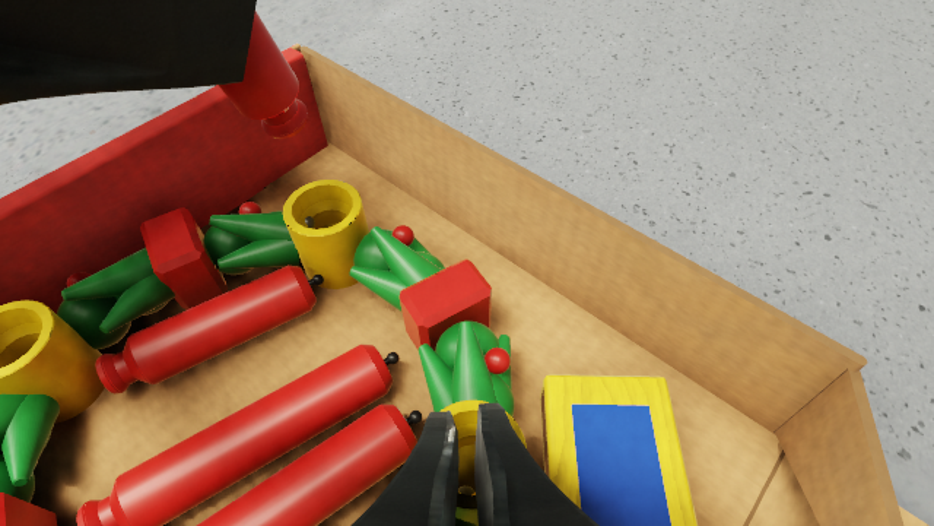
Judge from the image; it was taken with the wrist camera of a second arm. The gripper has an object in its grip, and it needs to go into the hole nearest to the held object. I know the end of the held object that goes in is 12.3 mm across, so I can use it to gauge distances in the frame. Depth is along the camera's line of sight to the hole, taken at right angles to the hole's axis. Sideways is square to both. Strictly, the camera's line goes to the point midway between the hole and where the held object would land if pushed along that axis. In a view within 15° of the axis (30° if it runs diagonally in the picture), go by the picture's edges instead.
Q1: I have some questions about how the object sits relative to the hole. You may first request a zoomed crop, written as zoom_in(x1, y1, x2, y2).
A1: zoom_in(140, 0, 430, 290)
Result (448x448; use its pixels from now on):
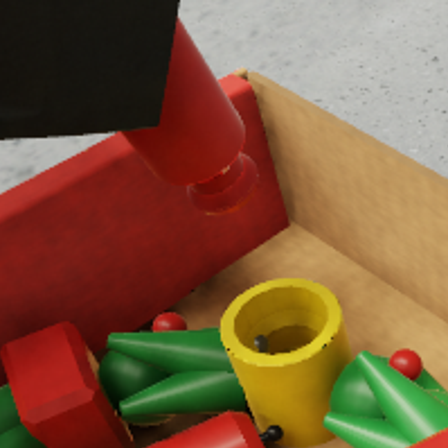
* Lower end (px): (228, 189)
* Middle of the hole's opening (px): (281, 319)
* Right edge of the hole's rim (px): (326, 305)
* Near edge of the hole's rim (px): (292, 351)
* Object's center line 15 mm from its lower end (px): (181, 122)
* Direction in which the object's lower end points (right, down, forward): [0.19, 0.45, 0.87]
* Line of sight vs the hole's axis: 46°
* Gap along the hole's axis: 0.032 m
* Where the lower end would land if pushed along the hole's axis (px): (273, 323)
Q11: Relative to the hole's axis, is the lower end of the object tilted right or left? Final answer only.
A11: Right
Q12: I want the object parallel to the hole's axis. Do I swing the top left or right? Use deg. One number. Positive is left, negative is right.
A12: -13
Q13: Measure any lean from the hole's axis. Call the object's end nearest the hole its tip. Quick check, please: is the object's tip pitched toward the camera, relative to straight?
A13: No
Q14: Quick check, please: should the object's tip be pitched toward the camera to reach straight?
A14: Yes
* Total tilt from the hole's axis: 14°
